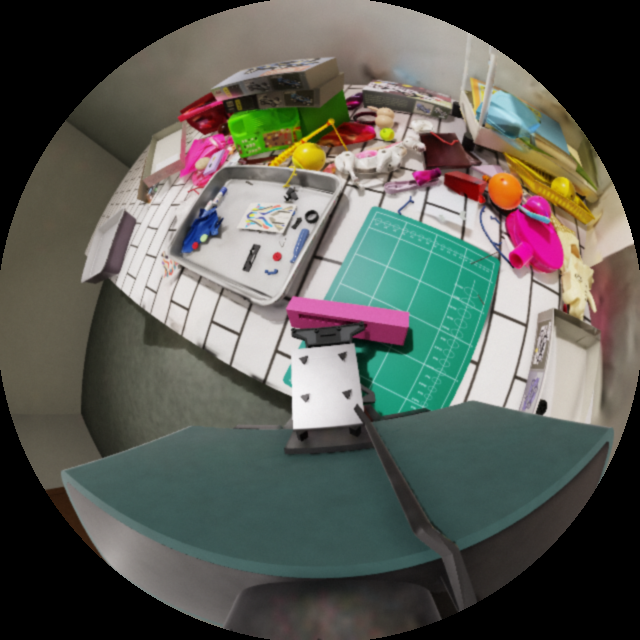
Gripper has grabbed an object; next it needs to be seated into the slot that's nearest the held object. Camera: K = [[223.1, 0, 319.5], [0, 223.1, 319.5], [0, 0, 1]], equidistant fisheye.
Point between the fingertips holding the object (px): [333, 419]

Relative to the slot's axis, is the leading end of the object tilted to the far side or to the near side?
Far side

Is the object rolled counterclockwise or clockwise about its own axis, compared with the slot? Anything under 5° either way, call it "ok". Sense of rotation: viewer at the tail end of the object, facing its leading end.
ok
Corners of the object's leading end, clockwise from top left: [291, 327], [363, 320], [363, 324], [292, 331]
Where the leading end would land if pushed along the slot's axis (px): [331, 315]
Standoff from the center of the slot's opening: 16 mm
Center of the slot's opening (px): [331, 321]

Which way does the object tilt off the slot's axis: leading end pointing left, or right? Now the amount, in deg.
Left, 18°
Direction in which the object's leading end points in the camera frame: [-0.04, -0.74, 0.67]
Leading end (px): [327, 326]

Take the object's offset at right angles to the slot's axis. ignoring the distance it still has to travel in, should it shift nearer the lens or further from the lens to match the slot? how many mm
further from the lens, 9 mm

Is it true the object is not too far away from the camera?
Yes
